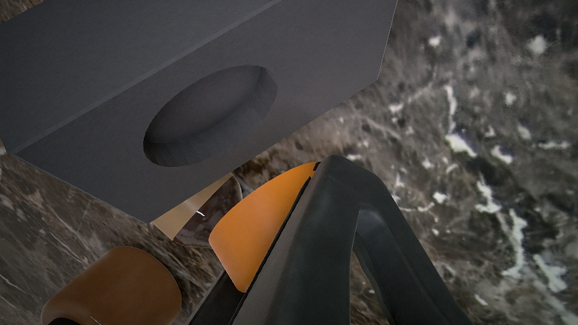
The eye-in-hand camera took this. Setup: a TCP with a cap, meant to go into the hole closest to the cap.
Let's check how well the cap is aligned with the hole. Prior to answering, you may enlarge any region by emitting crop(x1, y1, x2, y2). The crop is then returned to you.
crop(100, 0, 400, 300)
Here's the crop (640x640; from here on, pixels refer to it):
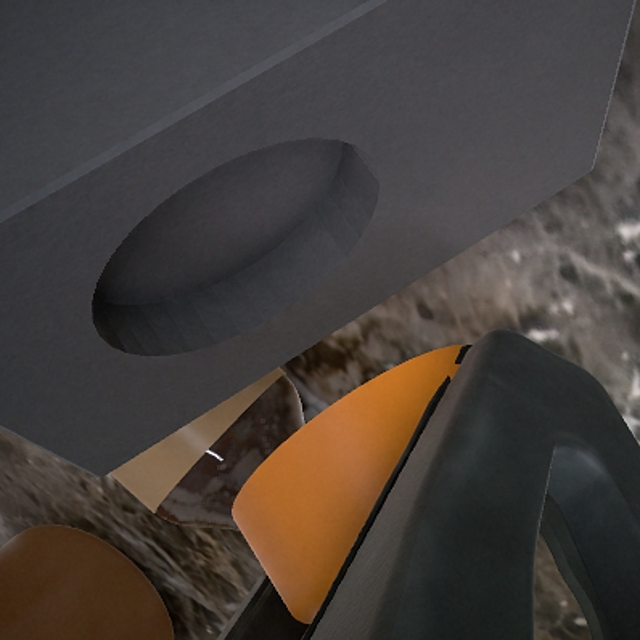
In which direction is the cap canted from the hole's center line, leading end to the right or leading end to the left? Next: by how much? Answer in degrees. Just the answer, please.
left, 1.0 deg
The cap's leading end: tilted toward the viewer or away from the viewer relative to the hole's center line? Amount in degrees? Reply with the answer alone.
toward, 0.2 deg
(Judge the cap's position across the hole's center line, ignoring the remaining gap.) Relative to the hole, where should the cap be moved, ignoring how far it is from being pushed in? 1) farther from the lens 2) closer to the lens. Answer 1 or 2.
2
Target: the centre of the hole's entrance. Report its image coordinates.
[245, 256]
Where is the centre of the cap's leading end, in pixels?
[361, 437]
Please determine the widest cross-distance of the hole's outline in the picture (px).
324 px
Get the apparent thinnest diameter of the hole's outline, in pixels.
158 px
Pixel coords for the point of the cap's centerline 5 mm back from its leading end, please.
[386, 474]
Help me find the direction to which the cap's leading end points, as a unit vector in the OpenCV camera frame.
[-0.56, -0.77, 0.31]
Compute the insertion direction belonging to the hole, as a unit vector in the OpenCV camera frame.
[-0.55, -0.78, 0.31]
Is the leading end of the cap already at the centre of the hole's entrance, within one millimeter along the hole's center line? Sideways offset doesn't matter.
no
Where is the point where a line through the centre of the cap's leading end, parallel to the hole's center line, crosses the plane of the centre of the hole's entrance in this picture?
[253, 273]
